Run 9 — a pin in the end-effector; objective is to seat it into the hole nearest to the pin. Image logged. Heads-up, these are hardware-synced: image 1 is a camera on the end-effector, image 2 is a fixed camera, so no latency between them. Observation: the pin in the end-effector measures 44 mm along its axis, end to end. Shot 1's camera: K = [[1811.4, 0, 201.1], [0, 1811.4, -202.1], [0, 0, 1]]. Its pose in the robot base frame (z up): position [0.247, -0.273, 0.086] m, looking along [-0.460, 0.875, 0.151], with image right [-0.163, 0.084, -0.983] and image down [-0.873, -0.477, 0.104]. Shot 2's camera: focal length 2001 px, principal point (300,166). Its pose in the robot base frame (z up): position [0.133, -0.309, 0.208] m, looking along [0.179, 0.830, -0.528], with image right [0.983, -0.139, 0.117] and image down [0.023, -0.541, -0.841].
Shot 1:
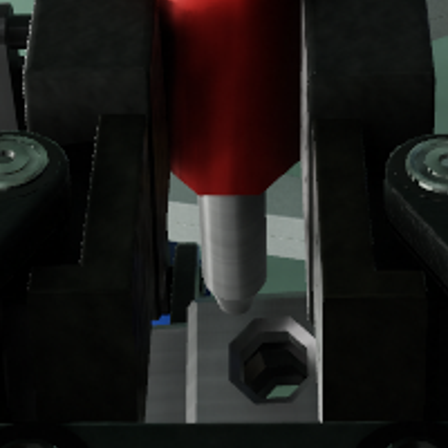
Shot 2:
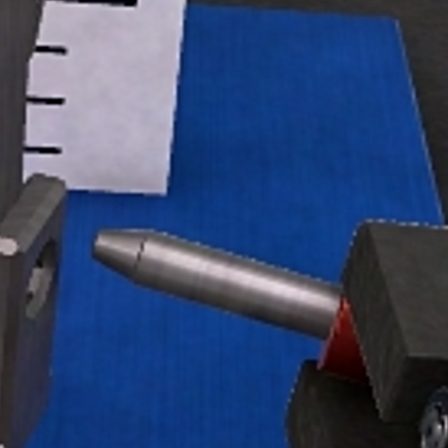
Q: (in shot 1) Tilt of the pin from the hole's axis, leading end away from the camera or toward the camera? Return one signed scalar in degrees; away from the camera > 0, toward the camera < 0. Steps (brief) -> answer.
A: Leading end at (236,301)
30 mm back along its center line: (226,65)
If it were straight, that would be at (173,115)
The difference has a component of 34.3 px away from the camera
At about 12.95 px/mm, that's 34.3 / 12.95 = 2.6 mm
Its tail end leans asin(2.6 / 30) = 5° that way, so its leading end points toward the camera
=> -5

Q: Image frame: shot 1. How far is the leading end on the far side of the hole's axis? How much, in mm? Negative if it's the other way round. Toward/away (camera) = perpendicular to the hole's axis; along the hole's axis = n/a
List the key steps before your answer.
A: Shot 1: leading end at (236,301), hole at (272,360)
Shot 2: leading end at (93,242), hole at (40,277)
Let g be the gap along the axis, d the offset away from shot 1's camera, and s the offset to the right in shot 1
s ≈ -1.3 mm
In shot 1 it looks 5.1 mm out along the axis: 0.39 g + 0.92 d + 0.01 s = 5.1
In shot 2 it looks 3.6 mm out along the axis: 0.97 g + 0.14 d + 0.2 s = 3.6
Solving: g = 3.4 mm, d = 4.1 mm
=> 4.1

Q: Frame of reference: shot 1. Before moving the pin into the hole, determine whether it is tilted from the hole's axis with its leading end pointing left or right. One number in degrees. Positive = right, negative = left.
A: -9
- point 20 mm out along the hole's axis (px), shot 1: (237,251)
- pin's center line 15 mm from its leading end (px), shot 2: (260,292)
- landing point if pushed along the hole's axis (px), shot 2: (57,232)
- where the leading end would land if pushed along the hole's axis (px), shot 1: (241,318)

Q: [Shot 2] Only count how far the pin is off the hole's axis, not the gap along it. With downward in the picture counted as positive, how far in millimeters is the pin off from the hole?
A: -4.1 mm

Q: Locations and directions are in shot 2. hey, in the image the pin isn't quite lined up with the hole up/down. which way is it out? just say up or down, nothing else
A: up
